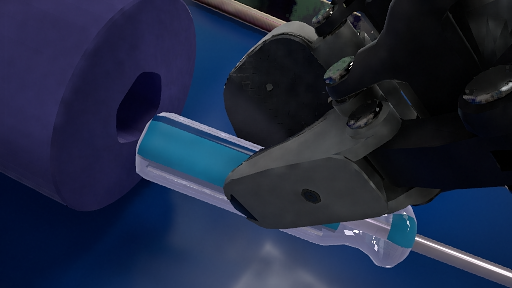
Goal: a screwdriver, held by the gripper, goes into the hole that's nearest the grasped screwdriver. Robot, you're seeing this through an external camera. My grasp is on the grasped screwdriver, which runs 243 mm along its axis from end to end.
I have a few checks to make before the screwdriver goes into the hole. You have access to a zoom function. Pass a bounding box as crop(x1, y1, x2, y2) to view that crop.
crop(80, 30, 260, 210)
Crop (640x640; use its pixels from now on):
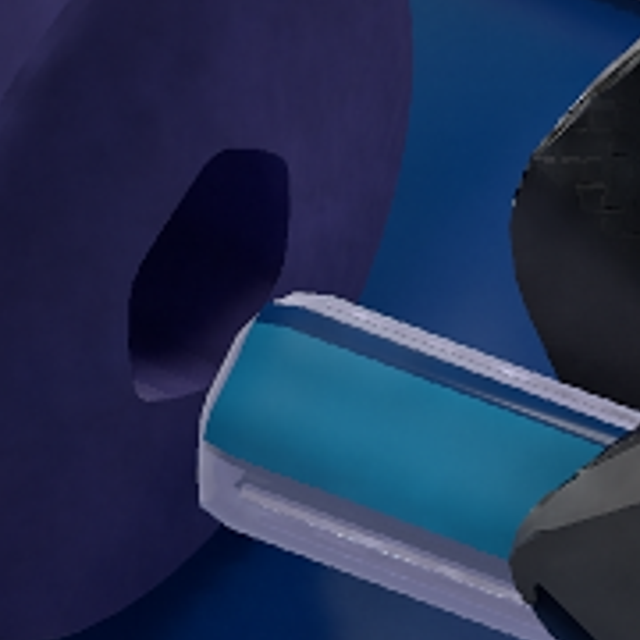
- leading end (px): (231, 391)
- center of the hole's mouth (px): (215, 276)
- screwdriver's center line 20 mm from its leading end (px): (438, 469)
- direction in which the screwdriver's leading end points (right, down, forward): [-0.94, -0.35, 0.01]
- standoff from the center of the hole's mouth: 3.7 mm
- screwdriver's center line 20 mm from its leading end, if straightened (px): (426, 482)
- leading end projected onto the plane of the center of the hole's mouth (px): (196, 374)
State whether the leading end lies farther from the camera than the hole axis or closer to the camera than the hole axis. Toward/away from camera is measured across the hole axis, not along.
farther
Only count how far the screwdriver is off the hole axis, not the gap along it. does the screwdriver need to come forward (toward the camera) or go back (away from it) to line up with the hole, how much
forward, 5.4 mm
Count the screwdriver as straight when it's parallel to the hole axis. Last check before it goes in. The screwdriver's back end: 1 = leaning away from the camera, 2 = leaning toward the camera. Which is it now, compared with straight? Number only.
1
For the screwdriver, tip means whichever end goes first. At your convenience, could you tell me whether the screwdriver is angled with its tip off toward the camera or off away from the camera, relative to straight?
Toward
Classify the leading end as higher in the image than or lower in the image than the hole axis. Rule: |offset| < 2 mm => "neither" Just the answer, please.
lower
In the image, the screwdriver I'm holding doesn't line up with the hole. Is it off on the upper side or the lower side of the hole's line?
lower
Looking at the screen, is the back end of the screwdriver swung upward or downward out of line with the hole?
upward
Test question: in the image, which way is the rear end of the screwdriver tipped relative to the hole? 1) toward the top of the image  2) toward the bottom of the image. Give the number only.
1
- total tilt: 9°
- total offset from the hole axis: 10.2 mm
